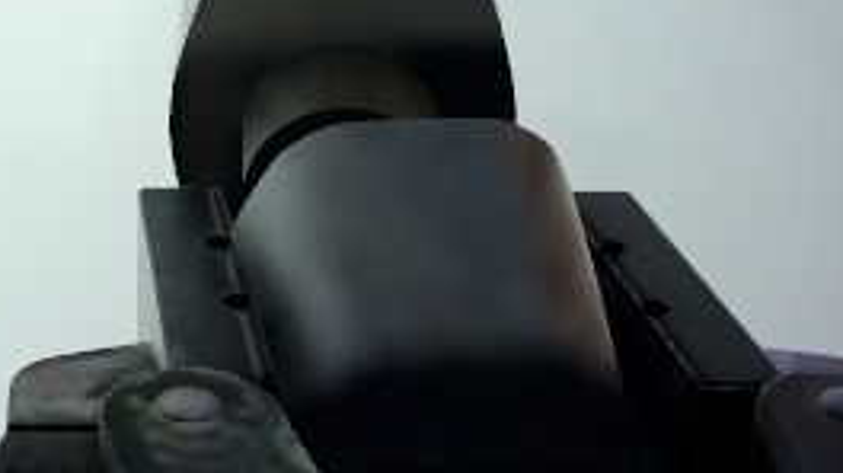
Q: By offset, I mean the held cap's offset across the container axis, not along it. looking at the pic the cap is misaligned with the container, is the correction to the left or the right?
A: to the left

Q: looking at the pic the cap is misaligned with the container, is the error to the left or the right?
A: to the right

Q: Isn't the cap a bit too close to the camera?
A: No

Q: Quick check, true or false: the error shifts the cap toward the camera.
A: False

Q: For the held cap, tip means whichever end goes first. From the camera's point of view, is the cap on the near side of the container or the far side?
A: The far side.

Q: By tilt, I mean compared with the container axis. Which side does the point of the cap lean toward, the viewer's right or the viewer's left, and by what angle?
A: The viewer's left, 5°

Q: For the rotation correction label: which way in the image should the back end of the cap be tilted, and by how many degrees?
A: Left, 5°

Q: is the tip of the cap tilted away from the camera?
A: no

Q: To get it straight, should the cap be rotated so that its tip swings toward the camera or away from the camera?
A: Away from the camera
